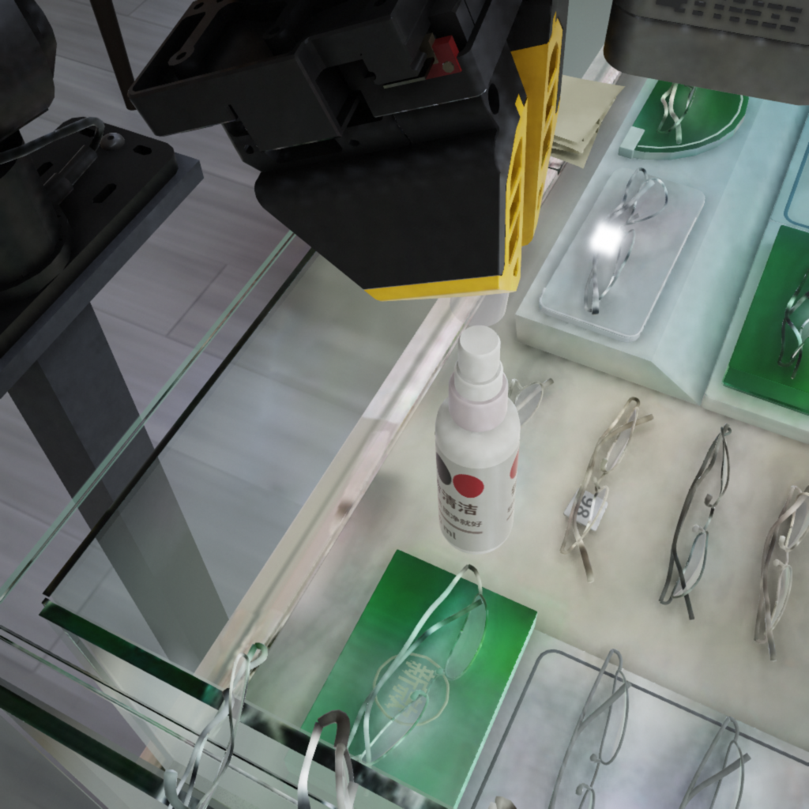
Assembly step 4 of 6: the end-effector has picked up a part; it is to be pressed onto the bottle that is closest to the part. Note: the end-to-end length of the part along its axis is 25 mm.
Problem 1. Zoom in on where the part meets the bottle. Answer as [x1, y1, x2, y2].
[400, 260, 510, 370]
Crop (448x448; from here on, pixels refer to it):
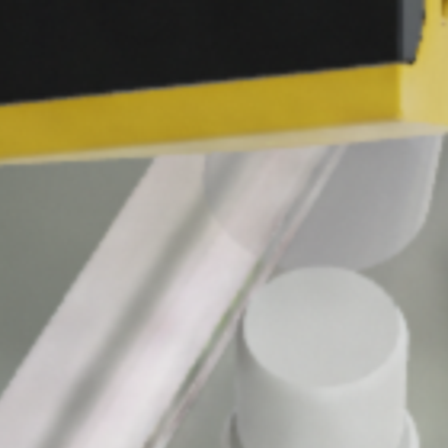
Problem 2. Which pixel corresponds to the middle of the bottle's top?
(322, 325)
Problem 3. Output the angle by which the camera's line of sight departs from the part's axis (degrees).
41
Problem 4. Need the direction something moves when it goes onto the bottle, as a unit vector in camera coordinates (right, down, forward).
[0.04, 0.59, 0.80]
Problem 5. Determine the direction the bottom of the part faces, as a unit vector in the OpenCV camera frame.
[-0.05, 0.56, 0.83]
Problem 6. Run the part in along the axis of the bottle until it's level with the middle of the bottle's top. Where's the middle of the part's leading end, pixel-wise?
(313, 293)
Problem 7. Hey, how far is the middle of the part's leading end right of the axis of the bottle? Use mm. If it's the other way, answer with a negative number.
-0.7
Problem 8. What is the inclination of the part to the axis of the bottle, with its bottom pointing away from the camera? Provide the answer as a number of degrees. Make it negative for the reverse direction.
2
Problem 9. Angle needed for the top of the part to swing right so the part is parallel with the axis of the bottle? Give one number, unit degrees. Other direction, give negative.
-6
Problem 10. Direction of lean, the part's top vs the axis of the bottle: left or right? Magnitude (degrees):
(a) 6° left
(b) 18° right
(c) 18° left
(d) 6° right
d
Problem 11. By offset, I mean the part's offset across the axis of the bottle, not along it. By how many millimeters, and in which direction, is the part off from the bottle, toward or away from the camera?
3.0 mm away from the camera
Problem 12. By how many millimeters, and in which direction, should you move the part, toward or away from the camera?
3.0 mm toward the camera
